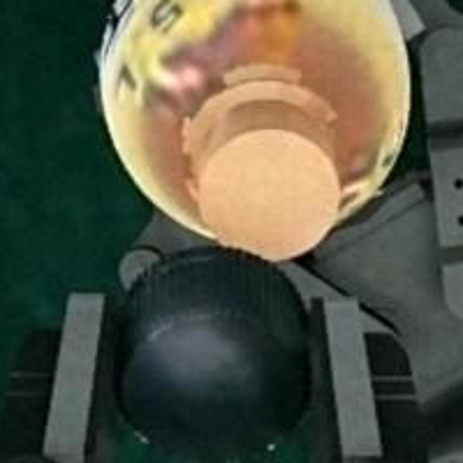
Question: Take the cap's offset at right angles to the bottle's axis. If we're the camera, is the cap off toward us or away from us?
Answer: away from us
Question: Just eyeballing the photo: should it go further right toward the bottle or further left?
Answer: It should go further right.
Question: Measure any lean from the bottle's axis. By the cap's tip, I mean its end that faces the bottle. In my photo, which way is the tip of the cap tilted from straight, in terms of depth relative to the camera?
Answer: Toward the camera
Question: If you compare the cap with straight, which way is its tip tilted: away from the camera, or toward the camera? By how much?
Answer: Toward the camera, 3 degrees
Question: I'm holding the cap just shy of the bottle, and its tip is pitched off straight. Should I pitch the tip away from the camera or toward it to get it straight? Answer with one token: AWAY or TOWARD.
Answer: AWAY
